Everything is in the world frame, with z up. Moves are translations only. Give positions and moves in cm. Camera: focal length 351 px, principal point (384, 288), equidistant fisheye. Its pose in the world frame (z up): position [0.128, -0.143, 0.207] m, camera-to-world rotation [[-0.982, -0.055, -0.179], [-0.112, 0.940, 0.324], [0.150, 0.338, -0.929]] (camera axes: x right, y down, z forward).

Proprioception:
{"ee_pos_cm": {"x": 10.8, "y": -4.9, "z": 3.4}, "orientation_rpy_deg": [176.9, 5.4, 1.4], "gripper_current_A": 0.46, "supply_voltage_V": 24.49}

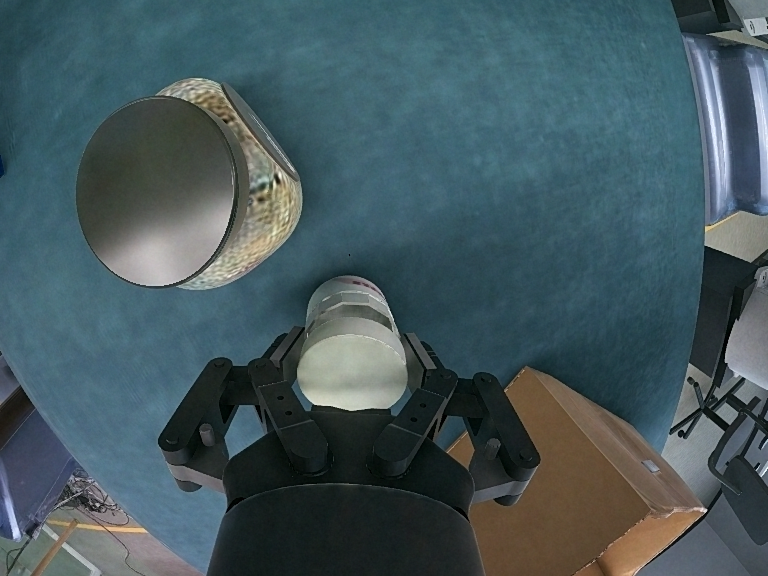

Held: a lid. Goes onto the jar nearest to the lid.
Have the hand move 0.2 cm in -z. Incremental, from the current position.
{"x": 0.0, "y": 0.0, "z": -0.2}

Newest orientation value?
[176.9, 5.4, 1.4]
